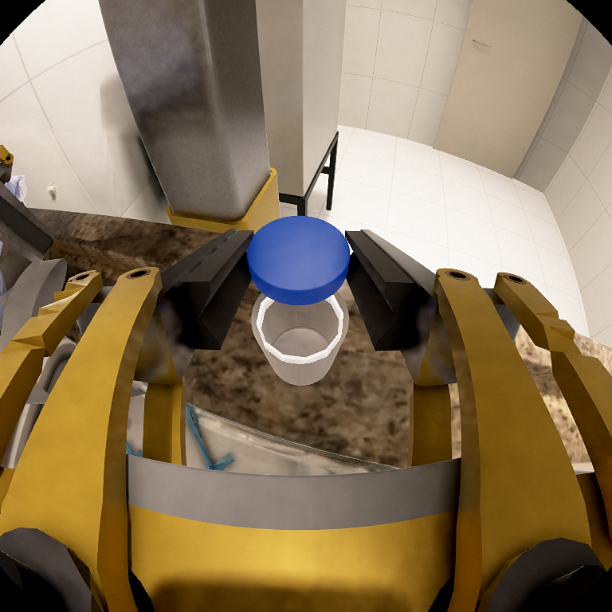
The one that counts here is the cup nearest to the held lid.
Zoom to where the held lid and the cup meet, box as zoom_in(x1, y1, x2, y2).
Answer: zoom_in(140, 190, 420, 470)
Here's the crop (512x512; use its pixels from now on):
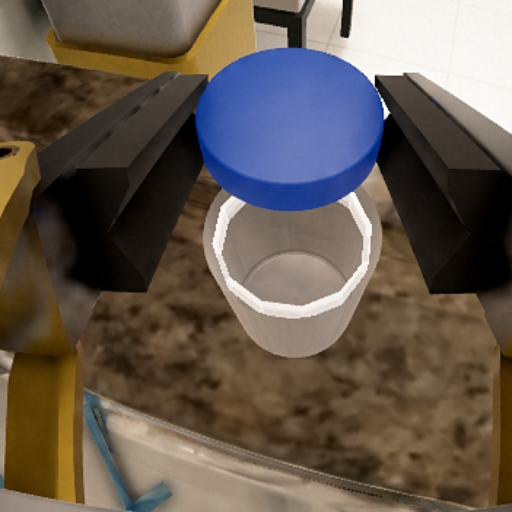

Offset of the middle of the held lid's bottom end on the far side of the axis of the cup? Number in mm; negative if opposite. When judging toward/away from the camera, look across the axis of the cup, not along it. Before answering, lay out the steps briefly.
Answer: Leading end at (290, 134), cup at (292, 234)
Gap along the axis ≈ 9.1 mm
Pushed straight on, it lands at (290, 155)
Its miss has a component of 79.3 px away from the camera
Scale that way ≈ 3.35 px/mm
Offset = 79.3 / 3.35 = 23.7 mm
Final answer: +23.7

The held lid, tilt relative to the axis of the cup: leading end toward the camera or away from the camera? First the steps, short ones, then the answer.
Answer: If it were straight, the held lid would be seen about 37° from end-on
It's seen about 40° from end-on
Its upper end leans 40 - 37 = 3° away from the camera, so its leading end points toward the camera
Final answer: toward
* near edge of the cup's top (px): (295, 311)
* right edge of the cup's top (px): (372, 231)
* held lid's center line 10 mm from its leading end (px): (289, 107)
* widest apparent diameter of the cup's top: 158 px
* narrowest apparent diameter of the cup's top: 141 px
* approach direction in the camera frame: [0.00, 0.47, 0.88]
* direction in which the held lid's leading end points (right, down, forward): [-0.02, 0.52, 0.85]
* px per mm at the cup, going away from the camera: 3.7
